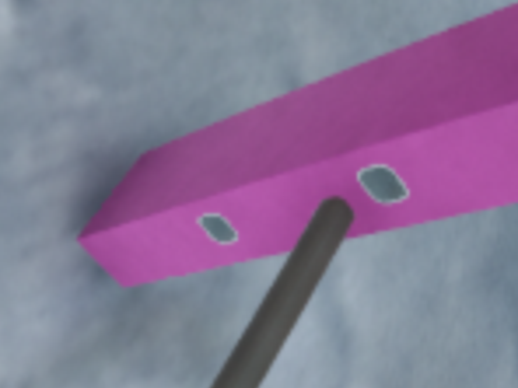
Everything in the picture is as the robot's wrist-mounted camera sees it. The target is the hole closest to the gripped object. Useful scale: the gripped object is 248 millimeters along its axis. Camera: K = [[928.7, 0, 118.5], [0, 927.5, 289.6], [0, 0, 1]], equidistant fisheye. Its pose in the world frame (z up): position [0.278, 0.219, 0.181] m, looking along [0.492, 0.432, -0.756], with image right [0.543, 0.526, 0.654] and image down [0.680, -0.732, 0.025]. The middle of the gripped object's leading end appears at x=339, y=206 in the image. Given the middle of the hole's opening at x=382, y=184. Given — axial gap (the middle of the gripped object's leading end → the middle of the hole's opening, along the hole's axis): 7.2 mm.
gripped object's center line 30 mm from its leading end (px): x=259, y=344
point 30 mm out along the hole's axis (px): x=308, y=316
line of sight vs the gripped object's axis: 53.1 degrees
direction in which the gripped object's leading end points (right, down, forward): [0.52, -0.74, 0.43]
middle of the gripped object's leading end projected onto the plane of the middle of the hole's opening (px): x=355, y=178
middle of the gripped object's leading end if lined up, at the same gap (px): x=366, y=213
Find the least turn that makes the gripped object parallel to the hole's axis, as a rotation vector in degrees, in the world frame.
[0, 0, -1]
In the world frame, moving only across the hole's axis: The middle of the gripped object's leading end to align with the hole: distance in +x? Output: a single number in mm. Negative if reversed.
2
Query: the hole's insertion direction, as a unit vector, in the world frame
[0.00, 1.00, 0.00]
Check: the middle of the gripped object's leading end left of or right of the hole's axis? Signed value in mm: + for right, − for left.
-5
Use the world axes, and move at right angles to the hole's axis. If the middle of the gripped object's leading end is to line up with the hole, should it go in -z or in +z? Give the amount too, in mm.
+z, 5 mm
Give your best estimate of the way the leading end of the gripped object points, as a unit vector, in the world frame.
[-0.01, 1.00, 0.00]
